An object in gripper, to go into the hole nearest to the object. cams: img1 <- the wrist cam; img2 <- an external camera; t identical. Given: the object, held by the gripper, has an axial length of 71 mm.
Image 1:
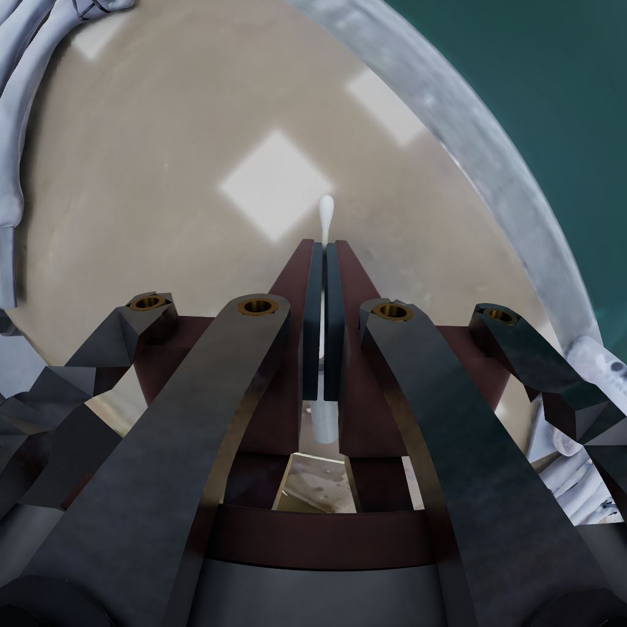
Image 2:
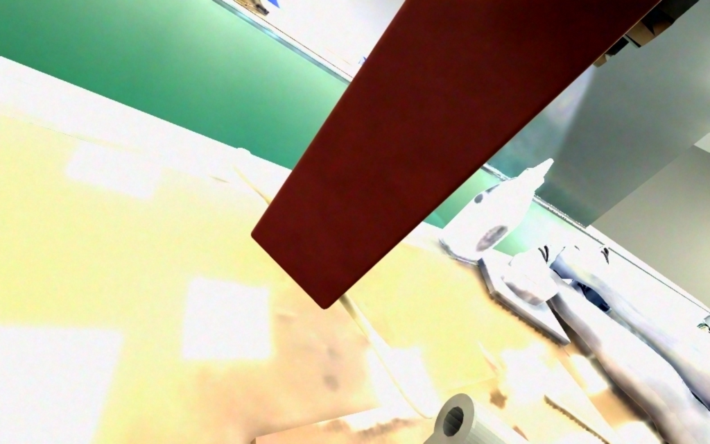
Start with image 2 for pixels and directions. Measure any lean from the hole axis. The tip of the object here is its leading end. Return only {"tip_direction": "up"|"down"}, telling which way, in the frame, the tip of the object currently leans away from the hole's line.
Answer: {"tip_direction": "down"}

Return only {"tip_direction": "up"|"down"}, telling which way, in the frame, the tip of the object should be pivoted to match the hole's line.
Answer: {"tip_direction": "up"}

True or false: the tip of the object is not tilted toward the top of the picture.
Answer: True

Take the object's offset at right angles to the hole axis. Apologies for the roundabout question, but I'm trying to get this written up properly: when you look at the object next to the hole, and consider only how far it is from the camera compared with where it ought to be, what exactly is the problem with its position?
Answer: It's too far from the camera

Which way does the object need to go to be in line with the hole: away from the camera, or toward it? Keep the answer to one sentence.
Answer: It needs to go toward the camera.

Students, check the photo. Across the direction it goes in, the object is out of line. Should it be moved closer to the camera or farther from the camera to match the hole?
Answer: Closer

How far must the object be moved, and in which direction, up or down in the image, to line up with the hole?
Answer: 2 mm up
